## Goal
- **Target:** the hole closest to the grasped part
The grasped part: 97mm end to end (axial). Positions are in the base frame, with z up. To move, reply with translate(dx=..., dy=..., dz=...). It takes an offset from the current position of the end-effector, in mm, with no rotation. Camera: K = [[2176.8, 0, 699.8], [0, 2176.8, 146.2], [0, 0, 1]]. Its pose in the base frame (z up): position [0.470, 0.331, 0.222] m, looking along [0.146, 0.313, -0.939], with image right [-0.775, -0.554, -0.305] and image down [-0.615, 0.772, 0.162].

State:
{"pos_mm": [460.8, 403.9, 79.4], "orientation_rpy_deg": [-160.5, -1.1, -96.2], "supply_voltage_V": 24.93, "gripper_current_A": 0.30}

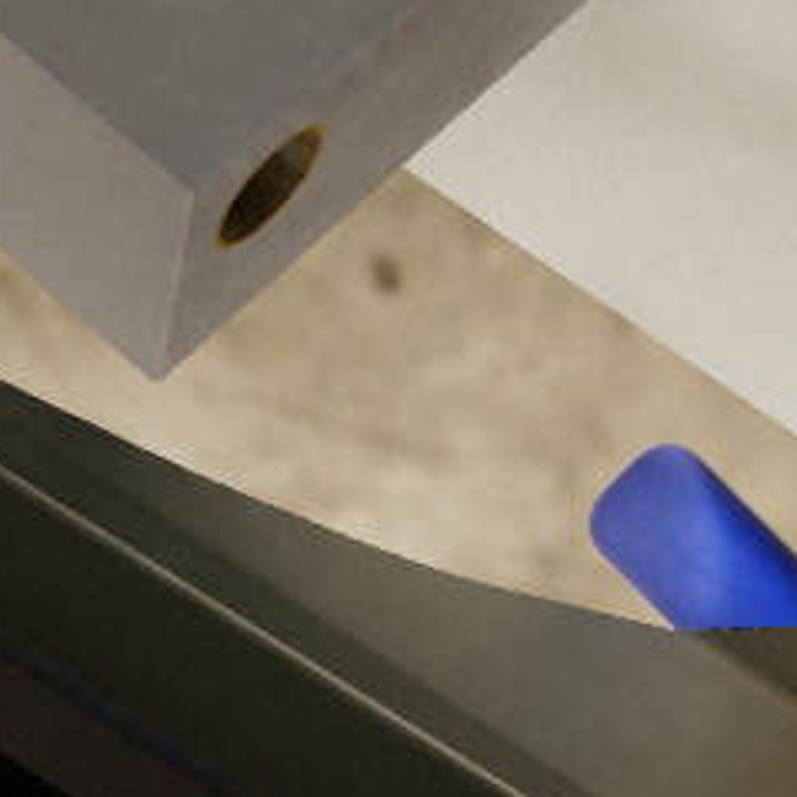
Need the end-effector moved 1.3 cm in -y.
translate(dx=0.0, dy=-13.0, dz=0.0)
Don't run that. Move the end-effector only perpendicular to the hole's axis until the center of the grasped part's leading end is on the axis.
translate(dx=0.0, dy=1.3, dz=-2.4)
